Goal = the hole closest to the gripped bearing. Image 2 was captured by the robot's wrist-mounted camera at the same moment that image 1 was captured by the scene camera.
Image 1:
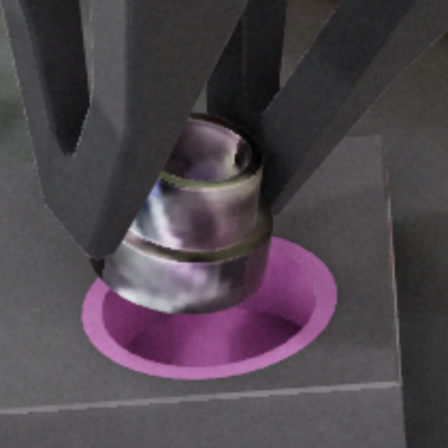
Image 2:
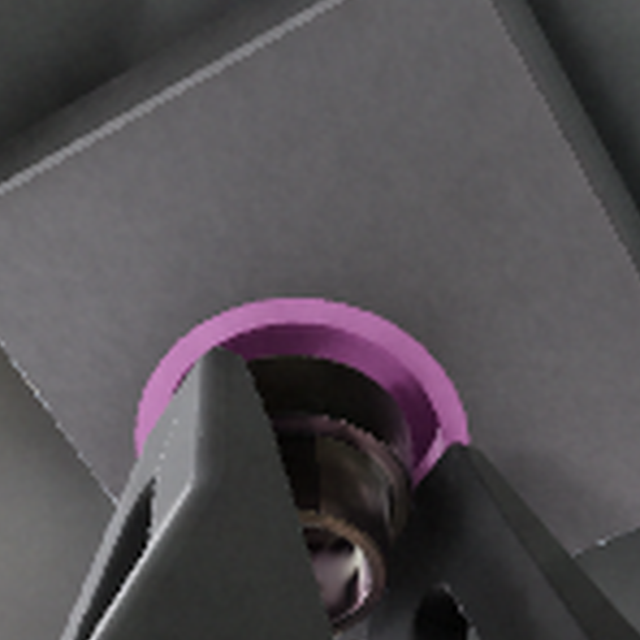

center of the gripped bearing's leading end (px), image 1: (176, 262)
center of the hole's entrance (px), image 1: (208, 302)
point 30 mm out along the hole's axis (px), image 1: (187, 119)
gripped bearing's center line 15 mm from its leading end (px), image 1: (191, 173)
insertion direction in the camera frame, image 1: [0.14, 0.82, 0.55]
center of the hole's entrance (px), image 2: (300, 449)
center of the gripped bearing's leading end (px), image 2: (289, 445)
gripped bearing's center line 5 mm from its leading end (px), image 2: (290, 478)
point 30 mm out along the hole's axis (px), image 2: (276, 612)
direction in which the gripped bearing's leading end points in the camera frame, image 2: [0.01, -0.69, 0.72]
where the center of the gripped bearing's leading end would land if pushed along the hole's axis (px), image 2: (293, 415)
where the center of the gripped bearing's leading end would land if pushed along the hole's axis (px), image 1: (181, 299)
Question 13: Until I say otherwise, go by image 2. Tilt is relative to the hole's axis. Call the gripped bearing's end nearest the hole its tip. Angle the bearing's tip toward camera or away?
away
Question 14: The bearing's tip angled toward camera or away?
toward
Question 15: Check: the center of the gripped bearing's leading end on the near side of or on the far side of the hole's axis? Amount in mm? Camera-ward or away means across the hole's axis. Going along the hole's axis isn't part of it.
near side, 3.9 mm
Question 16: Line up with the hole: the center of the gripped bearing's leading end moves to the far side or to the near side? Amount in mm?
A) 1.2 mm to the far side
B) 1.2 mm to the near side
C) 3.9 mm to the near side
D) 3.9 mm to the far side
D
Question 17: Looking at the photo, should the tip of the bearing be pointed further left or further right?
It should be pointed further right.
